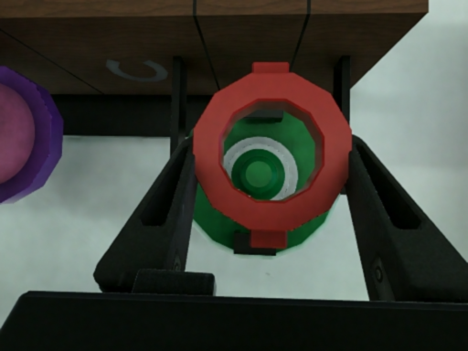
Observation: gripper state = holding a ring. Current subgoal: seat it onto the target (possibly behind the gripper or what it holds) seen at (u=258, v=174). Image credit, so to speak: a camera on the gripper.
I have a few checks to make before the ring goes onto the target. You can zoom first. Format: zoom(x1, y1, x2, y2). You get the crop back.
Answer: zoom(140, 30, 390, 280)
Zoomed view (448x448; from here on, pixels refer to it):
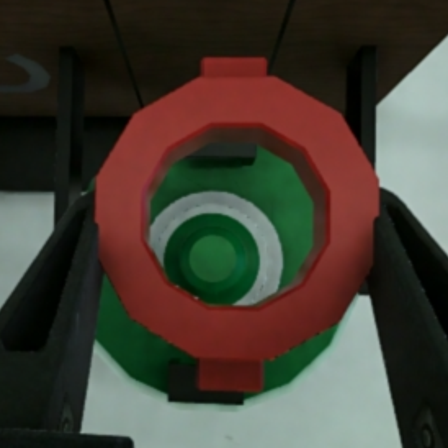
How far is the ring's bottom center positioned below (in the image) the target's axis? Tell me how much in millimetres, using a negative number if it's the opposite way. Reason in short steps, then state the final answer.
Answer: Bottom at (230, 223), target at (213, 258)
Gap along the axis ≈ 27.0 mm
Pushed straight on, it lands at (225, 233)
Its miss has a component of 24.8 px up in the image
Scale that way ≈ 3.35 px/mm
Offset = 24.8 / 3.35 = 7.4 mm
Answer: -7.4
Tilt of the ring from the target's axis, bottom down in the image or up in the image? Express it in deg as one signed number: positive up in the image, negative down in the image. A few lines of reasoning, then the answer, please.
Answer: Bottom at (230, 223)
10 mm back along its center line: (233, 218)
If it were straight, that would be at (233, 218)
The difference has a component of 0.4 px up in the image
At about 4.42 px/mm, that's 0.4 / 4.42 = 0.1 mm
Its rear end leans asin(0.1 / 10) = 1° that way, so its bottom points down in the image
Answer: -1
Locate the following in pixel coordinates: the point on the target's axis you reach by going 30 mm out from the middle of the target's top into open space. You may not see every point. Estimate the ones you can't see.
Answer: (216, 253)
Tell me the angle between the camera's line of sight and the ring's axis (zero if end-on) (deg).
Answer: 8°
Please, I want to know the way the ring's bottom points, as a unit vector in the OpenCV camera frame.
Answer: [0.06, 0.05, 1.00]
